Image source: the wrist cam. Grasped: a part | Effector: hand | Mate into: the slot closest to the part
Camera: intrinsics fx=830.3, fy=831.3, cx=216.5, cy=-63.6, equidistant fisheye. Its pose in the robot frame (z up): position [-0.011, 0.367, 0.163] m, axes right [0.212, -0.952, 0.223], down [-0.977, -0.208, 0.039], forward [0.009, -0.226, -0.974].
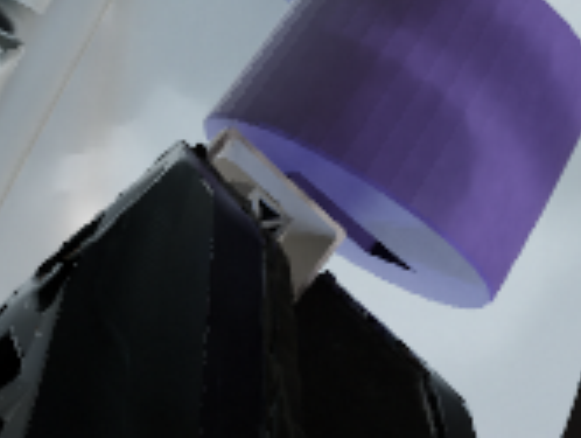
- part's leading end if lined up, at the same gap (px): [339, 224]

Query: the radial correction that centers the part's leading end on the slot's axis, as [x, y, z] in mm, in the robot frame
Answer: [-4.7, -9.4, 2.9]

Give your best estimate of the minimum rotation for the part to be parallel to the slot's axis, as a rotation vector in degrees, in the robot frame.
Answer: [0, 0, 2]

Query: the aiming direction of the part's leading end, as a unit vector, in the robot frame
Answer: [0.80, -0.52, -0.29]
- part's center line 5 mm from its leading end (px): [254, 207]
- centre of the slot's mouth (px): [341, 221]

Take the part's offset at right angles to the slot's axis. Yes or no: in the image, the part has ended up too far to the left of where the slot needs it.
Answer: Yes

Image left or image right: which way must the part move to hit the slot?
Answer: Image right

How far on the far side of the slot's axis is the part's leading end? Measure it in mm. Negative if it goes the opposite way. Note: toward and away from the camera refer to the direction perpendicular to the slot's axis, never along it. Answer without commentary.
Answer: -2
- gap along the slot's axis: 1 mm

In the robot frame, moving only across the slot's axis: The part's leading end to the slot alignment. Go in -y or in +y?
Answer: -y
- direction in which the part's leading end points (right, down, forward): [0.61, -0.69, 0.40]

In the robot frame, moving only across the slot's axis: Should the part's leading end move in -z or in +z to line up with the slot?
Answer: +z

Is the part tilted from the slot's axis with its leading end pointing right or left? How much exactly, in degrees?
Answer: right, 2°
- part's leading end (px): [276, 178]
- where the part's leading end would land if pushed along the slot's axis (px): [279, 175]
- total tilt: 2°
